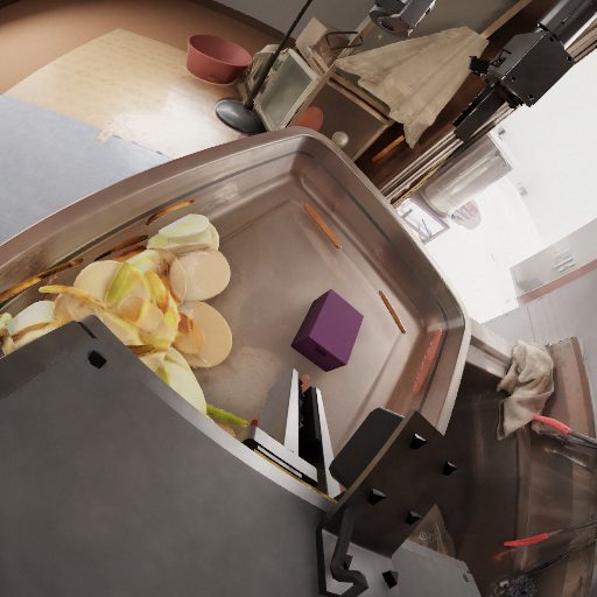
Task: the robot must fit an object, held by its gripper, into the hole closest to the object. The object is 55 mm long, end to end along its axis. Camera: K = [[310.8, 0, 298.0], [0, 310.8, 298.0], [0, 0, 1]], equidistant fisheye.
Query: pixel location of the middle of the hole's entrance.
(320, 351)

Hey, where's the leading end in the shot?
(307, 375)

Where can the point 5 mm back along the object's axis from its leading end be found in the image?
(304, 381)

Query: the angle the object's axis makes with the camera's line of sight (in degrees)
63.7 deg

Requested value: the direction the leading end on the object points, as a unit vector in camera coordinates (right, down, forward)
[0.43, -0.66, 0.61]

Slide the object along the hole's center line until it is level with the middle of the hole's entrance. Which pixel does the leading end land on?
(319, 347)

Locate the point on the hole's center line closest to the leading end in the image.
(308, 379)

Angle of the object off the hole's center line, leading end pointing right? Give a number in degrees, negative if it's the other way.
3.4

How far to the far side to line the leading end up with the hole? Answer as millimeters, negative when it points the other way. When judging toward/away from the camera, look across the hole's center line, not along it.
5

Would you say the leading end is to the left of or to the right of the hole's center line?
left

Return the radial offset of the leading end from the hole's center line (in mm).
5 mm
